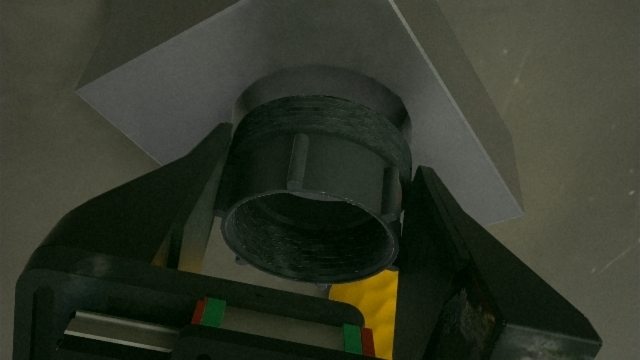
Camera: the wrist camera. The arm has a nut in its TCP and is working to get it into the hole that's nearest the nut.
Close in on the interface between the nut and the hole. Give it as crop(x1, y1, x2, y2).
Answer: crop(130, 0, 460, 330)
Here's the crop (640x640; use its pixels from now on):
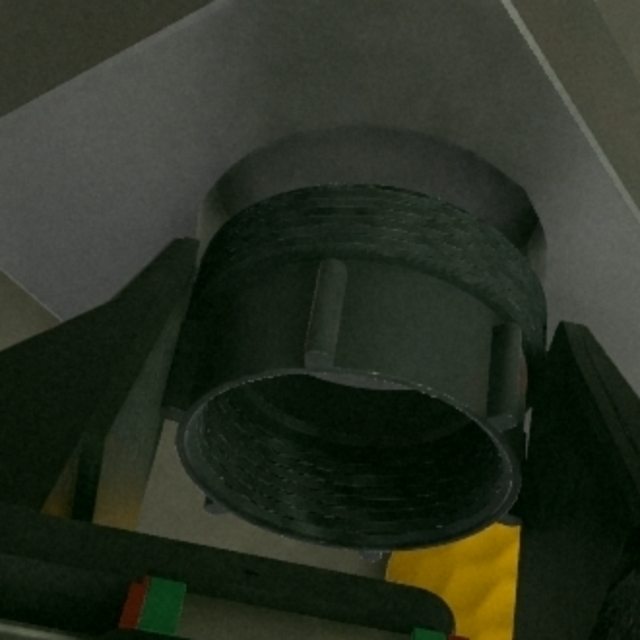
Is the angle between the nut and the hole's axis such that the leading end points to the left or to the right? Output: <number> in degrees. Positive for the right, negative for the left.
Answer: 2
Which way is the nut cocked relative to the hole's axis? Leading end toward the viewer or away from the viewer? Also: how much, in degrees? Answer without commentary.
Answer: Toward, 3 degrees
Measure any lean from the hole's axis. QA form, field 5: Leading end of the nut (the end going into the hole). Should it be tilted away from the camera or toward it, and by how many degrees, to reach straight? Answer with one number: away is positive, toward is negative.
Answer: 3°
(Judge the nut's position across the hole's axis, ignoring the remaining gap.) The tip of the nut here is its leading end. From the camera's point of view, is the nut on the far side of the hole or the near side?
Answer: The near side
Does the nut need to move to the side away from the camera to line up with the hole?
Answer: Yes
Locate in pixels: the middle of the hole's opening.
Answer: x=370, y=262
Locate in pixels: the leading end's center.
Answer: x=370, y=302
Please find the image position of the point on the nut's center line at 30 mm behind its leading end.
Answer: x=347, y=458
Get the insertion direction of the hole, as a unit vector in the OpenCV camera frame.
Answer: [0.08, -0.76, 0.64]
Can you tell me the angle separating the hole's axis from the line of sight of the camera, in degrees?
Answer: 46 degrees
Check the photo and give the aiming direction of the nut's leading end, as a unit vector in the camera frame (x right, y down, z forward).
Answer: [0.12, -0.80, 0.59]
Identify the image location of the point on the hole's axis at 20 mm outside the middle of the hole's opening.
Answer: x=361, y=350
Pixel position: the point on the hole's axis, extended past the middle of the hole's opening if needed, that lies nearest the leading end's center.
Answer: x=364, y=323
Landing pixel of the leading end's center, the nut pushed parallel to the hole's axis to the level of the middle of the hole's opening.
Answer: x=376, y=240
